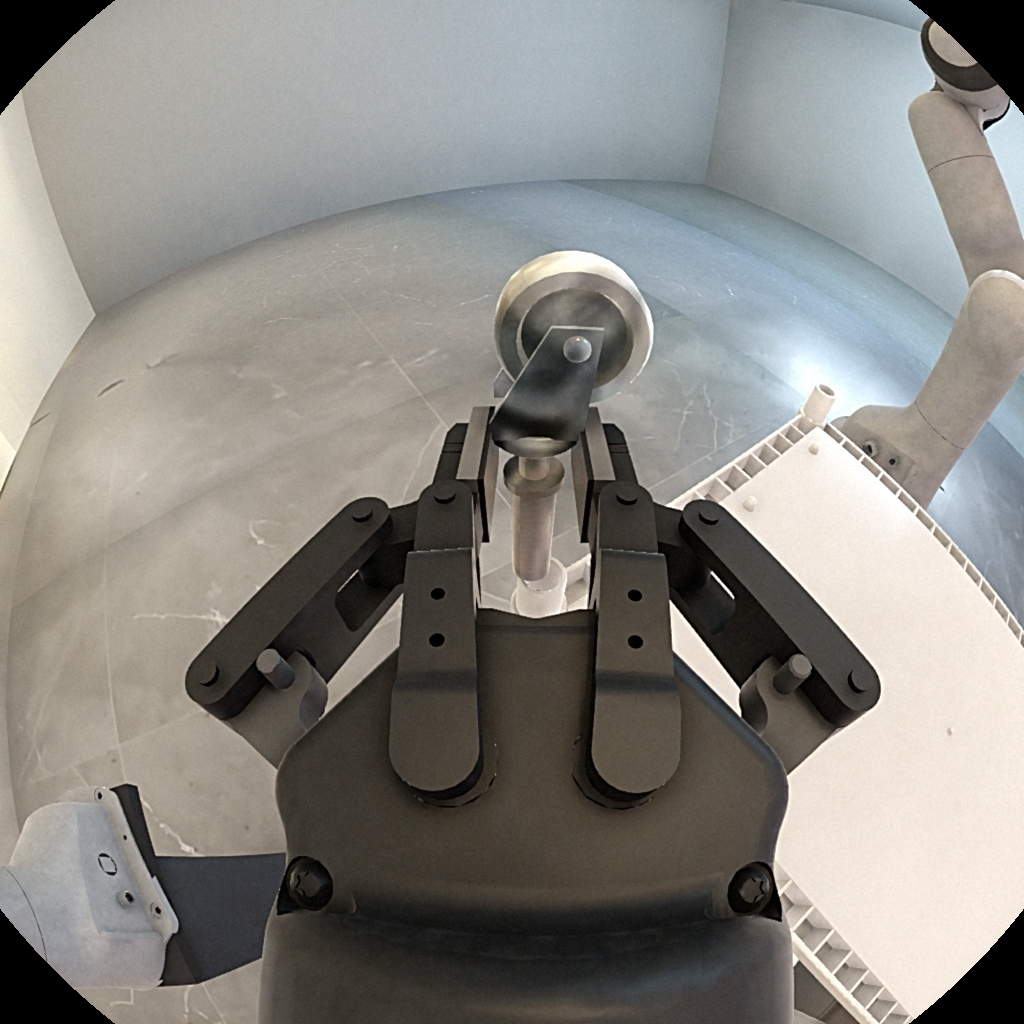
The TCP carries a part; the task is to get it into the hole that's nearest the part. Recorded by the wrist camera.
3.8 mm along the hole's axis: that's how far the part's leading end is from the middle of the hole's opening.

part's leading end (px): [530, 569]
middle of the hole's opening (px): [542, 574]
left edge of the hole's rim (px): [524, 572]
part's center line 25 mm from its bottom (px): [533, 529]
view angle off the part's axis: 35°
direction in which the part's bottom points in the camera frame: [0.00, 0.67, 0.74]
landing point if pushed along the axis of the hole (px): [530, 574]
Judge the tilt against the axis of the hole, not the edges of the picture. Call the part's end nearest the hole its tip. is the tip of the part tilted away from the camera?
no
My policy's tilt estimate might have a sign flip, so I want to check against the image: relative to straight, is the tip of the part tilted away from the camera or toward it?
The tip is tilted toward the camera.
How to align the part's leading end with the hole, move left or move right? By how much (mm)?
5.0 mm right
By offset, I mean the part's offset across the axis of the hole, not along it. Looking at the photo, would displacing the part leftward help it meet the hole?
No
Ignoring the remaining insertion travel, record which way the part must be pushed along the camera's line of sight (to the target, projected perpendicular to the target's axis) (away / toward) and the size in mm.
Away, 0.7 mm
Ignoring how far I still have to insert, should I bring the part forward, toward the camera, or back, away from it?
I should bring it back.
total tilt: 4°
